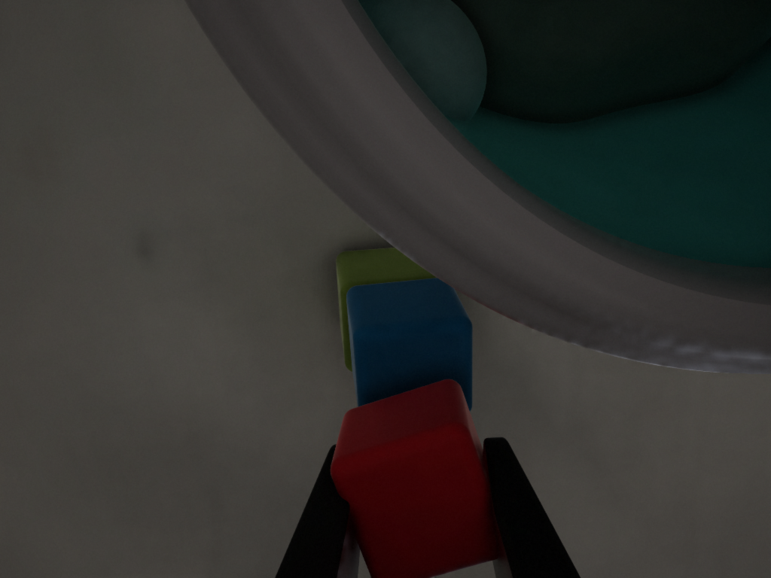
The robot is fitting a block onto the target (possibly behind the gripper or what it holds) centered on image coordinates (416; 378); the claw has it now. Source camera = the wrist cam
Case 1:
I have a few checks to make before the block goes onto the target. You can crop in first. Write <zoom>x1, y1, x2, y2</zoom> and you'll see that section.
<zoom>270, 240, 600, 570</zoom>
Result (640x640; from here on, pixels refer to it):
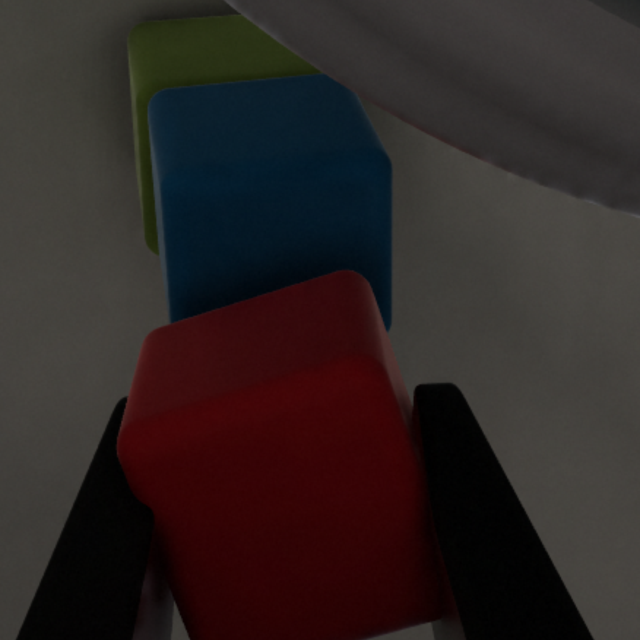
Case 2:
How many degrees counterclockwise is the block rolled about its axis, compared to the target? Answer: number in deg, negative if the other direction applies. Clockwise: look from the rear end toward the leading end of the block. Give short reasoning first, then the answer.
Across its leading end, its midline runs from x=180, y=435 to x=397, y=369
Matched to the target, that would run from x=174, y=406 to x=403, y=399
So it's rolled about 16° counterclockwise
So: +16
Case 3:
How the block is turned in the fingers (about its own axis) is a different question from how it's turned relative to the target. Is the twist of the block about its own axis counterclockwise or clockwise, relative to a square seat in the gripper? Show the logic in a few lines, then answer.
Across its leading end, its midline runs from x=180, y=435 to x=397, y=369
Square in the fingers, that would run from x=174, y=407 to x=402, y=397
So it's rolled about 15° counterclockwise
So: counterclockwise
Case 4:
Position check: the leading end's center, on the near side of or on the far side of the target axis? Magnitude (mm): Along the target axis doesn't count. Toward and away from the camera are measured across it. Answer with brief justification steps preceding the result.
Leading end at x=288, y=402, target at x=283, y=269
Gap along the axis ≈ 14.0 mm
Pushed straight on, it lands at x=268, y=328
Its miss has a component of 52.8 px to the far side
Scale that way ≈ 7.26 px/mm
Offset = 52.8 / 7.26 = 7.3 mm
So: far side, 7.3 mm
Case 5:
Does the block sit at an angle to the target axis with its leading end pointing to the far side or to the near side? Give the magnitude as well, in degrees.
far side, 14°
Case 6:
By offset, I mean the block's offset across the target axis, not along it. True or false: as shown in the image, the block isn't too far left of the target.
False
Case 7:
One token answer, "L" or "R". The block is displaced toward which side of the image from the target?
L
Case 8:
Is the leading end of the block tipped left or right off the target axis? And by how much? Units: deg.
right, 6°
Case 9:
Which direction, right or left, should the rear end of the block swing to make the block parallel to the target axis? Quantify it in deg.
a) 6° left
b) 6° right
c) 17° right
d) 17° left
b
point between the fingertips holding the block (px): x=267, y=413
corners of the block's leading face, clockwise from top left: x=139, y=328, x=359, y=259, x=434, y=475, x=220, y=538
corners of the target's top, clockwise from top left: x=166, y=184, x=393, y=162, x=391, y=346, x=179, y=369
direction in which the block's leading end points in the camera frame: [0.04, -0.21, 0.98]
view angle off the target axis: 33°
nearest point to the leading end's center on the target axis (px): x=304, y=340
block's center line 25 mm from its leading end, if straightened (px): x=333, y=576
